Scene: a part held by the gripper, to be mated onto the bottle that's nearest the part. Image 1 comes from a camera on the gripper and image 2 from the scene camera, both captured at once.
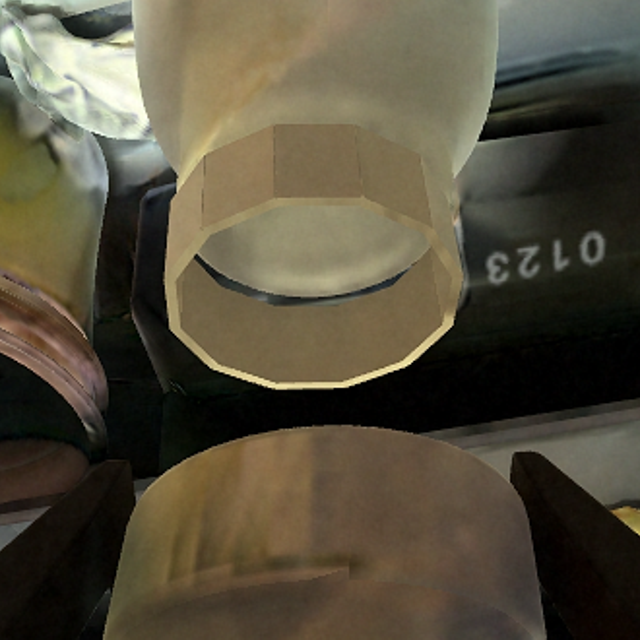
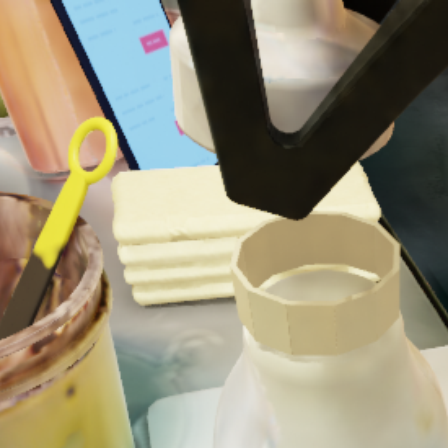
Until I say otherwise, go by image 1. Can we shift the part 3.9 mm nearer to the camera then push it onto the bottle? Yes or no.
No. Swing the part's back end 5° further from the camera, pivoting on its leading end. Then make that move, and push it straight on.
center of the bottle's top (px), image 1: (313, 303)
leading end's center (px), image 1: (326, 533)
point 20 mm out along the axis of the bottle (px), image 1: (320, 435)
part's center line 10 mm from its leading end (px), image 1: (329, 617)
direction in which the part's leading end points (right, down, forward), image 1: [-0.02, -0.66, 0.75]
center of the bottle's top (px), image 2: (316, 254)
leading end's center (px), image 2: (285, 123)
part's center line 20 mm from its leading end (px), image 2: (285, 14)
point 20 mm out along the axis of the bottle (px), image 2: (309, 172)
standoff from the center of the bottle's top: 30.3 mm
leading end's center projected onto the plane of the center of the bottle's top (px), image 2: (299, 255)
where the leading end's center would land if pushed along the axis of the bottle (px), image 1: (314, 322)
